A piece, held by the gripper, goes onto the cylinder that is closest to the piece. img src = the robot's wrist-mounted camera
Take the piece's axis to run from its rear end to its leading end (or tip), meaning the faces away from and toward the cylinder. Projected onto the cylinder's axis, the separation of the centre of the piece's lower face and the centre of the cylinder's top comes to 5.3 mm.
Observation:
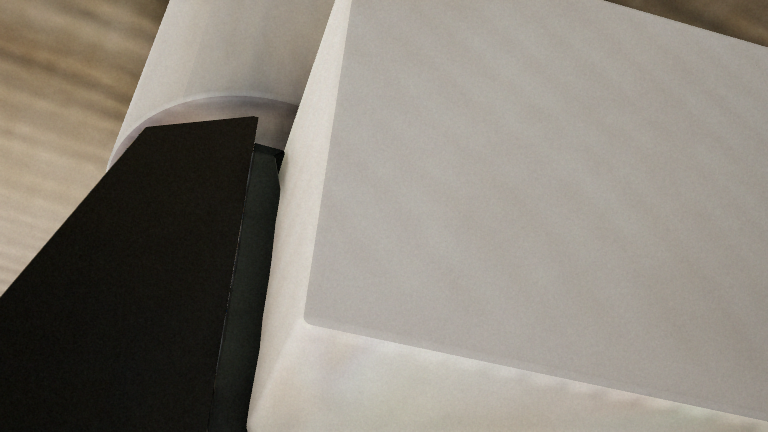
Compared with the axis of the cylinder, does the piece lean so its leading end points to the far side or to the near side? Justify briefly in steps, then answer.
If it were straight, the piece would be seen about 45° from end-on
It's seen about 54° from end-on
Its rear end leans 54 - 45 = 9° to the far side, so its leading end points to the near side
Answer: Near side
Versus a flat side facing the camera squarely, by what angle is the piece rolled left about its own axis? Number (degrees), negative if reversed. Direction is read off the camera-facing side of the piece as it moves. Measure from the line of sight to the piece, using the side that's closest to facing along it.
-17
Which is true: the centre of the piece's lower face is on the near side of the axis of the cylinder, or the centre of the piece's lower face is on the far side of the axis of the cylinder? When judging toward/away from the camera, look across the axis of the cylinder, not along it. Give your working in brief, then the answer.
Leading end at [425, 242], cylinder at [253, 216]
Gap along the axis ≈ 5.3 mm
Pushed straight on, it lands at [425, 202]
Its miss has a component of 29.9 px to the near side
Scale that way ≈ 7.54 px/mm
Offset = 29.9 / 7.54 = 4.0 mm
Answer: Near side
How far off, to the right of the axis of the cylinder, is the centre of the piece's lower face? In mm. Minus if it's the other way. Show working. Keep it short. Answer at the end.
Leading end at [425, 242], cylinder at [253, 216]
Gap along the axis ≈ 5.3 mm
Pushed straight on, it lands at [425, 202]
Its miss has a component of 169.8 px right
Scale that way ≈ 10.43 px/mm
Offset = 169.8 / 10.43 = 16.3 mm
Answer: 16.3
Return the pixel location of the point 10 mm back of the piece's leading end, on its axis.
[419, 338]
